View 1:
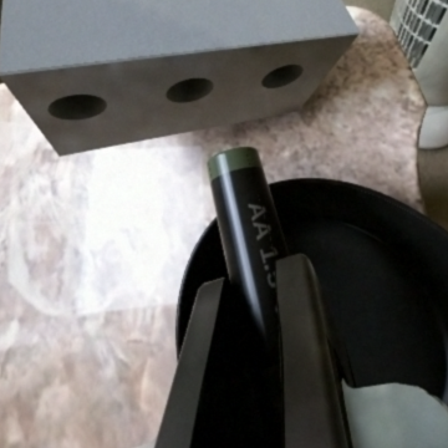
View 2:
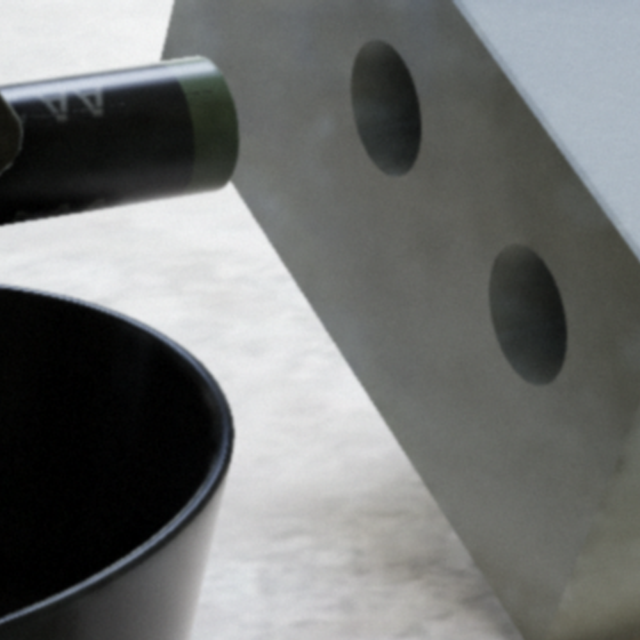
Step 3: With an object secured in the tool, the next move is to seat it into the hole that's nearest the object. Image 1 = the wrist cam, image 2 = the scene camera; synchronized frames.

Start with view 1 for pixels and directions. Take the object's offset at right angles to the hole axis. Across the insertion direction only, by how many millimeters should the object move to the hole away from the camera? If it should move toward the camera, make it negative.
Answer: +7.1 mm
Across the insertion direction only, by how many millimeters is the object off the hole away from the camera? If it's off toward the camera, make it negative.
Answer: -7.1 mm
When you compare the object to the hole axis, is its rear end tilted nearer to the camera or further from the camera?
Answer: Nearer
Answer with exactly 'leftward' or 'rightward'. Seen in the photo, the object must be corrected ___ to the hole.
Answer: leftward
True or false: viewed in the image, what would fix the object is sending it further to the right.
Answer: False
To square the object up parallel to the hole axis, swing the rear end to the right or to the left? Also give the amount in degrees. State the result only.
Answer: Right, 1°
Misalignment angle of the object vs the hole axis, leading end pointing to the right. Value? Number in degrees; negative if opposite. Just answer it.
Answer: 1
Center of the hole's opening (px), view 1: [190, 90]
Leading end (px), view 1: [230, 152]
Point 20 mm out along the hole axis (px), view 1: [204, 150]
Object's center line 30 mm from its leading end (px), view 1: [263, 282]
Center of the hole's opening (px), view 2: [385, 108]
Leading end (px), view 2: [220, 121]
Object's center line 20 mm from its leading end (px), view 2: [45, 148]
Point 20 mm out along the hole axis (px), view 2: [225, 140]
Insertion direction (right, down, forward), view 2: [0.87, -0.21, 0.45]
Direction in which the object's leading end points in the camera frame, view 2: [0.88, -0.17, 0.45]
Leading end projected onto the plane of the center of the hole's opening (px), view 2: [423, 82]
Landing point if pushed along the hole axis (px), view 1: [208, 74]
